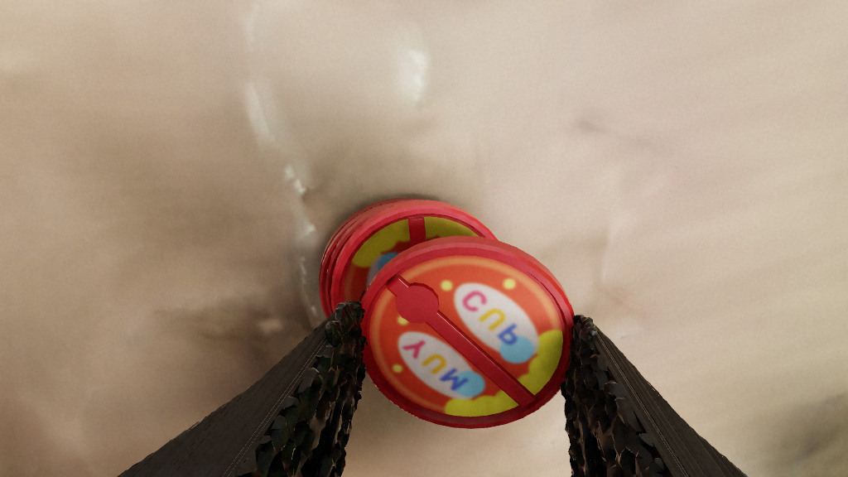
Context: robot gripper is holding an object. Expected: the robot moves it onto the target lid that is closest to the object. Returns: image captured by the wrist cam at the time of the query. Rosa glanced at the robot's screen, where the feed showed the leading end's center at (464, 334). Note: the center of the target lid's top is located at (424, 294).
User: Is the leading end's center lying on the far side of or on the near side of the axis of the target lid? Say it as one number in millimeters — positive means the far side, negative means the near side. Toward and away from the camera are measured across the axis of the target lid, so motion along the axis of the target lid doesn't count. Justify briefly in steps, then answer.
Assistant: Leading end at (464, 334), target lid at (424, 294)
Gap along the axis ≈ 20.1 mm
Pushed straight on, it lands at (447, 296)
Its miss has a component of 10.6 px to the far side
Scale that way ≈ 3.26 px/mm
Offset = 10.6 / 3.26 = 3.3 mm
Answer: 3.3
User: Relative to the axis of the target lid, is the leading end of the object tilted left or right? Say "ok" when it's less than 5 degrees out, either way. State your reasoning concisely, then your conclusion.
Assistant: Leading end at (464, 334)
10 mm back along its center line: (462, 362)
If it were straight, that would be at (475, 359)
The difference has a component of 12.4 px left
At about 4.72 px/mm, that's 12.4 / 4.72 = 2.6 mm
Its tail end leans asin(2.6 / 10) = 15° that way, so its leading end points right
Answer: right
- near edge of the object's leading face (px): (428, 240)
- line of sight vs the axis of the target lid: 27 degrees
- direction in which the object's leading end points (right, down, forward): [0.11, -0.39, 0.92]
